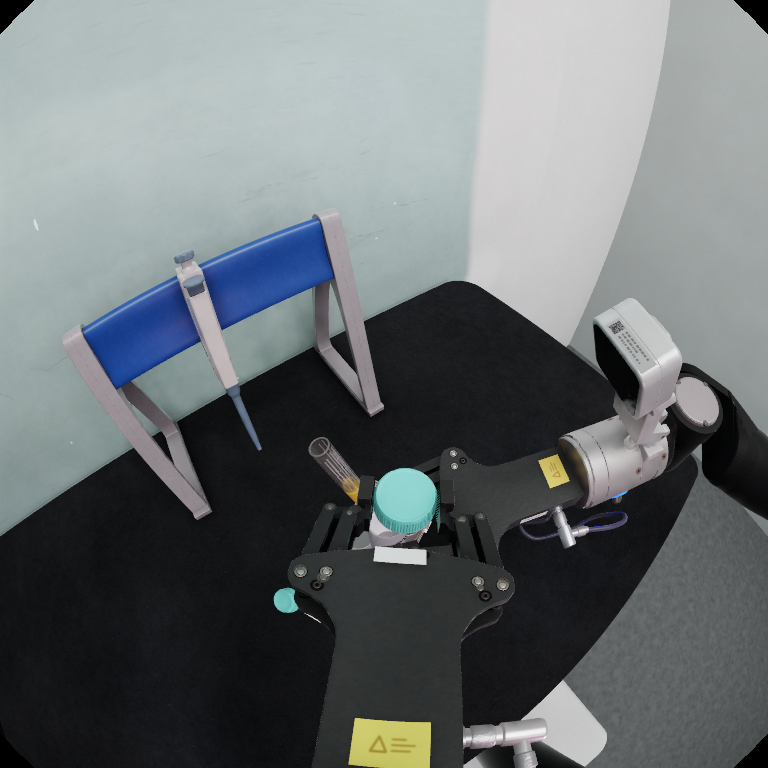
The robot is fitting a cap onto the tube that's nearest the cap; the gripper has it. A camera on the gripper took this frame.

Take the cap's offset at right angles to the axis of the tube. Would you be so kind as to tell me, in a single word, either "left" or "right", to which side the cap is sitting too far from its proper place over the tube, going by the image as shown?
right
